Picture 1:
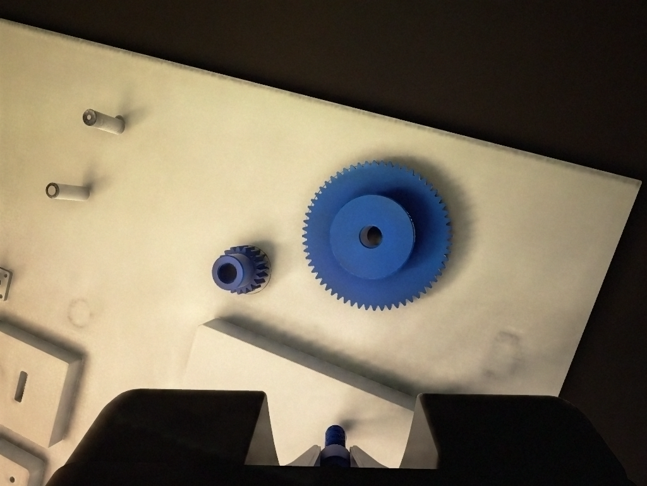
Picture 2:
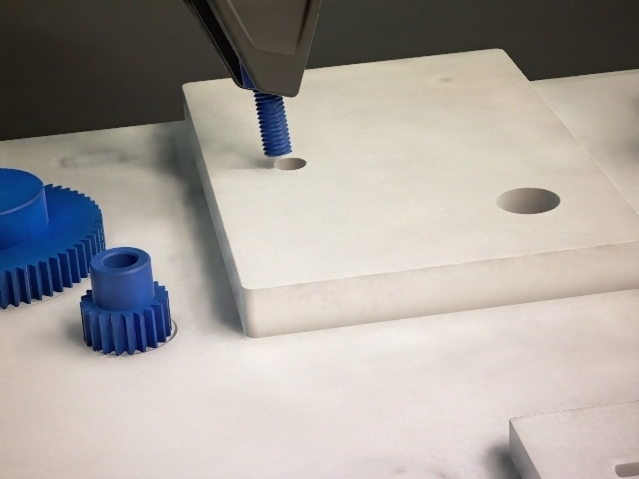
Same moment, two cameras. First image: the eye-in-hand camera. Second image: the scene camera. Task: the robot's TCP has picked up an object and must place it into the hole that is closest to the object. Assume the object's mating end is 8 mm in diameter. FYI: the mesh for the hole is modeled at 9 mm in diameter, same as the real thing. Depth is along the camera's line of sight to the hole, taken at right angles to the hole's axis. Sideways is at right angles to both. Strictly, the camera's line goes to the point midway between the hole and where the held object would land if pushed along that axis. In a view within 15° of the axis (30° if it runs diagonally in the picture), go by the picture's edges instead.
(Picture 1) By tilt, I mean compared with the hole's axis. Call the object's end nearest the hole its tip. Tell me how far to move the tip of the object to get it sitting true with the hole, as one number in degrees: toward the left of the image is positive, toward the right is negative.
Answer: -10°
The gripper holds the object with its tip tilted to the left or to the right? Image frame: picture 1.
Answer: The tip is tilted to the left.
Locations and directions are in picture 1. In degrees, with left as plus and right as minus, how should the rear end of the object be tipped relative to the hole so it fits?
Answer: +10°
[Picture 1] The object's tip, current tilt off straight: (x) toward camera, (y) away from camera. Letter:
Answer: y
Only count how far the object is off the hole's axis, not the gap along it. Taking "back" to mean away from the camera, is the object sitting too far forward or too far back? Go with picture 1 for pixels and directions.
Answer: too far forward
